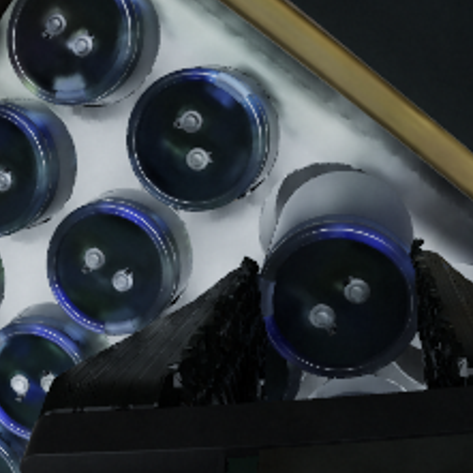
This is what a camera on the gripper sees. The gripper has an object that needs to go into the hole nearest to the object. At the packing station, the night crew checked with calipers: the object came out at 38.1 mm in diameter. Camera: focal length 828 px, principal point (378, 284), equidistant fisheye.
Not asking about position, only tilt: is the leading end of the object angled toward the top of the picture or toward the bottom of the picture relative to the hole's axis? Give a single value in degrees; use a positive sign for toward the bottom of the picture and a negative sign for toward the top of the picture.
-7
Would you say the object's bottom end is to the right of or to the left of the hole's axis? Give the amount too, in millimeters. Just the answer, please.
5.1 mm right
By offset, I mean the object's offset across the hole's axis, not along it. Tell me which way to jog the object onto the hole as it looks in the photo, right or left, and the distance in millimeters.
Left, 5.1 millimeters
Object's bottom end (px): (345, 236)
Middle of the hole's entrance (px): (328, 231)
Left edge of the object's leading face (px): (277, 236)
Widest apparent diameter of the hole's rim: 138 px
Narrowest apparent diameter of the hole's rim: 133 px
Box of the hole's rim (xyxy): [259, 163, 395, 297]
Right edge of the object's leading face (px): (413, 235)
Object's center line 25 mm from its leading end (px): (342, 267)
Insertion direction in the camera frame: [0.01, -0.25, 0.97]
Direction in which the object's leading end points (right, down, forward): [-0.01, -0.37, 0.93]
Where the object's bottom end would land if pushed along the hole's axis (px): (345, 233)
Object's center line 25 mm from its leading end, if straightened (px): (340, 255)
